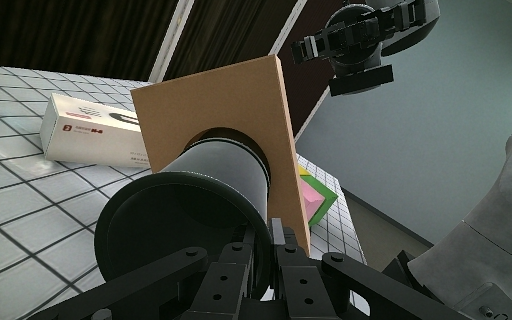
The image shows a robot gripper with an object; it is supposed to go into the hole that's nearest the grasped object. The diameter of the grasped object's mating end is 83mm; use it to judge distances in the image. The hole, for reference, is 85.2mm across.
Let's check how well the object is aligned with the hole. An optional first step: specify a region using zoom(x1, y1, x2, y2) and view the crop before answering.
zoom(120, 60, 320, 260)
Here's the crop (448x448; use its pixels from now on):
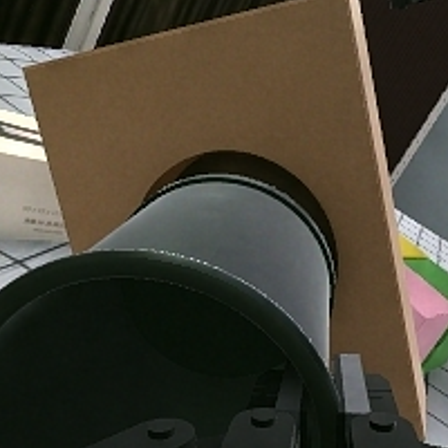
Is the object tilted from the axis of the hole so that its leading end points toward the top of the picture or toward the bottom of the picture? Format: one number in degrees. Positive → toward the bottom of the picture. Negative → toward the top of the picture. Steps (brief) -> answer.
Leading end at x=224, y=282
50 mm back along its center line: x=193, y=346
If it were straight, that would be at x=166, y=334
The difference has a component of 10.9 px toward the bottom of the picture
At about 3.18 px/mm, that's 10.9 / 3.18 = 3.4 mm
Its back end leans asin(3.4 / 50) = 4° that way, so its leading end points toward the top of the picture
Final answer: -4
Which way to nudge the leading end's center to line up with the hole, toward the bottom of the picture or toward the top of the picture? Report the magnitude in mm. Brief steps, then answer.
Leading end at x=224, y=282, hole at x=230, y=259
Gap along the axis ≈ 12.4 mm
Pushed straight in, it lands at x=234, y=272
Its miss has a component of 13.4 px toward the bottom of the picture
Scale that way ≈ 2.43 px/mm
Offset = 13.4 / 2.43 = 5.5 mm
Final answer: 5.5 mm up
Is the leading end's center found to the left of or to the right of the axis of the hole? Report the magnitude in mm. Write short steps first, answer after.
Leading end at x=224, y=282, hole at x=230, y=259
Gap along the axis ≈ 12.4 mm
Pushed straight in, it lands at x=234, y=272
Its miss has a component of 3.6 px to the right
Scale that way ≈ 2.42 px/mm
Offset = 3.6 / 2.42 = 1.5 mm
Final answer: 1.5 mm right
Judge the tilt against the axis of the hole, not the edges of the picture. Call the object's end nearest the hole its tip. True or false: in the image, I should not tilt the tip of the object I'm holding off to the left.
True
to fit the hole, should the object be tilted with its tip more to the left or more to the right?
right
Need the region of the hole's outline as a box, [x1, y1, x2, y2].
[131, 150, 337, 358]
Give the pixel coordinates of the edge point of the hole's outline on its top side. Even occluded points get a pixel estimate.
x=227, y=150
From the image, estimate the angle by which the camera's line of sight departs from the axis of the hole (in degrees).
25
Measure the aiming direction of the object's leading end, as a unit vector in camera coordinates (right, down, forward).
[0.05, -0.28, 0.96]
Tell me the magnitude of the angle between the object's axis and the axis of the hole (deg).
10
